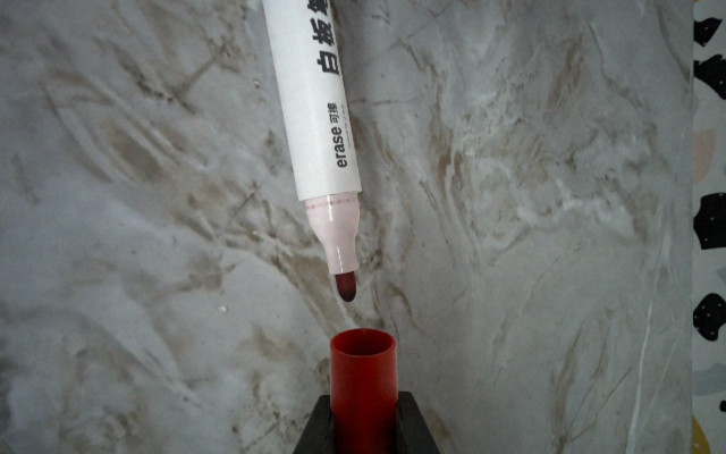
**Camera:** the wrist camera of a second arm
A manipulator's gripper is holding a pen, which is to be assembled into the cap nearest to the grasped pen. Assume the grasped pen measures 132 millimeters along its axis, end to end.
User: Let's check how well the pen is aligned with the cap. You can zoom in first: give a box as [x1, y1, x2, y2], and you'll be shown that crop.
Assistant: [240, 180, 440, 380]
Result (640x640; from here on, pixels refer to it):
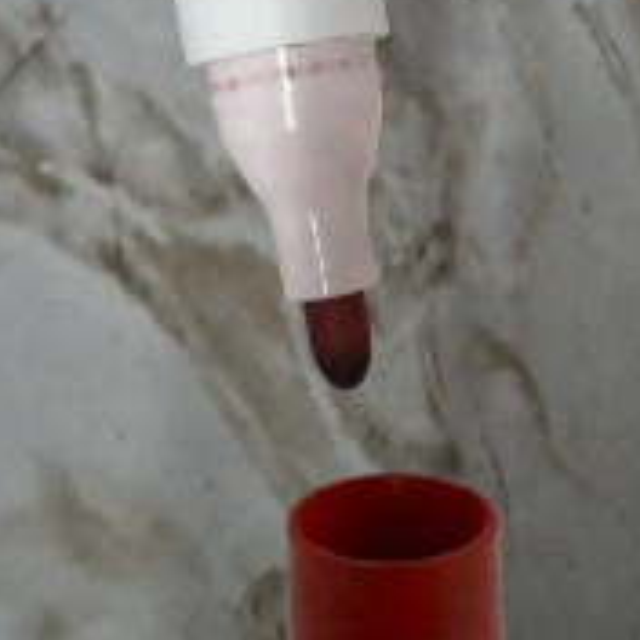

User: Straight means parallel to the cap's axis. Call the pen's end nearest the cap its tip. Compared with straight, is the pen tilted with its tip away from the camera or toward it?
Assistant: It's tilted with its tip toward the camera.

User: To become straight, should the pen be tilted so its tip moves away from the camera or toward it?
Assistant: It should be tilted so its tip moves away from the camera.

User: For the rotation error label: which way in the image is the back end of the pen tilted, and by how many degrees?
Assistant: Left, 9°

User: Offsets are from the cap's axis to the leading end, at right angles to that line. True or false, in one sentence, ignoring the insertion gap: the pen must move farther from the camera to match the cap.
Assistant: False, it must not move farther from the camera.

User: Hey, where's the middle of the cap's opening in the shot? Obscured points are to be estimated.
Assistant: (392, 515)

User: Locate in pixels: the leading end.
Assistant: (349, 389)

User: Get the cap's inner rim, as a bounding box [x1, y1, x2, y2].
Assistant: [300, 477, 483, 559]

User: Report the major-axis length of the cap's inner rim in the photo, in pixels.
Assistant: 183 px

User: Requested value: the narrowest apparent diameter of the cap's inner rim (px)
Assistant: 82 px

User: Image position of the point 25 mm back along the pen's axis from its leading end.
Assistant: (293, 71)

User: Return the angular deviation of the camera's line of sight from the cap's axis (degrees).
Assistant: 65°

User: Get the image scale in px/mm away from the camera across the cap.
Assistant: 6.1

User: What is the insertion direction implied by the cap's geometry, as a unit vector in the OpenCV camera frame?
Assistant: [0.01, 0.99, 0.14]

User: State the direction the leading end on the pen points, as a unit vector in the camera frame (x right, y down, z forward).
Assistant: [0.17, 0.98, 0.05]

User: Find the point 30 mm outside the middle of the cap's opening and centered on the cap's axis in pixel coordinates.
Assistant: (386, 106)

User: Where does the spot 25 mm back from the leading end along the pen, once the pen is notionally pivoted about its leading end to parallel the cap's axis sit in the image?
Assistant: (343, 67)

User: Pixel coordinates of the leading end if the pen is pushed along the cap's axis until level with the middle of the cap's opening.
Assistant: (351, 480)

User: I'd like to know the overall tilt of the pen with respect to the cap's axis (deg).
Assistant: 10°
